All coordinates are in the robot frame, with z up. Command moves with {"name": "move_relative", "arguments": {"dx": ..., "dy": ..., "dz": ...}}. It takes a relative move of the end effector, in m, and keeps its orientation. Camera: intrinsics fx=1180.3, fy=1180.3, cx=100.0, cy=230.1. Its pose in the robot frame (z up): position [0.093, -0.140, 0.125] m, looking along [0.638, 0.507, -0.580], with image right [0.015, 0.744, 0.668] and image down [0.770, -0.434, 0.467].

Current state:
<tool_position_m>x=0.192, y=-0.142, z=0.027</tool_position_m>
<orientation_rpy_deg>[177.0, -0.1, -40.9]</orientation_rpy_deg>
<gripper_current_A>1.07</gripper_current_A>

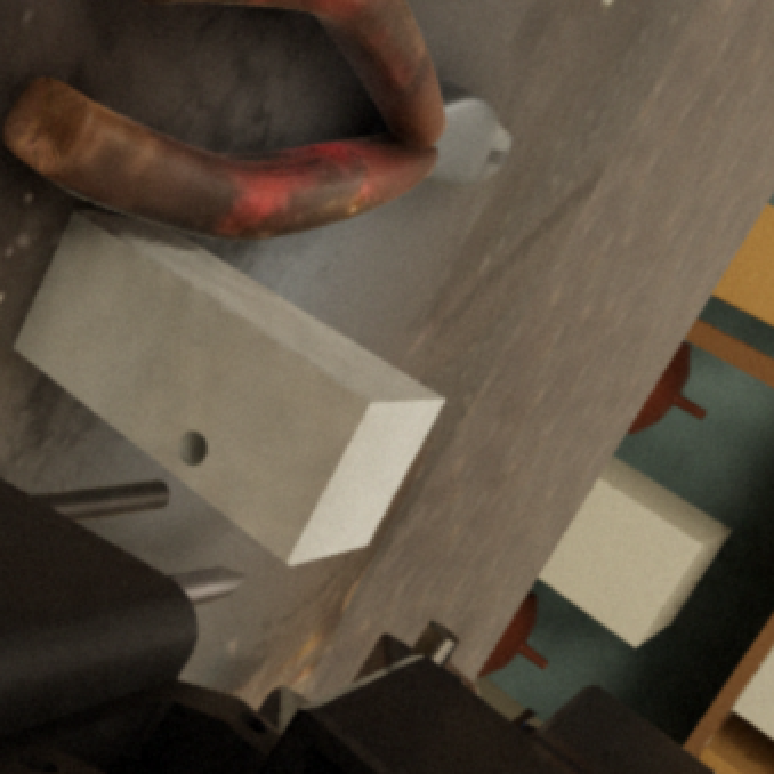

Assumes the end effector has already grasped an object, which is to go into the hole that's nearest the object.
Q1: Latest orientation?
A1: [177.0, -0.1, -40.9]

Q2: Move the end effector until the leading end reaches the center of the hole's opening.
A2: {"name": "move_relative", "arguments": {"dx": 0.000, "dy": 0.011, "dz": -0.003}}
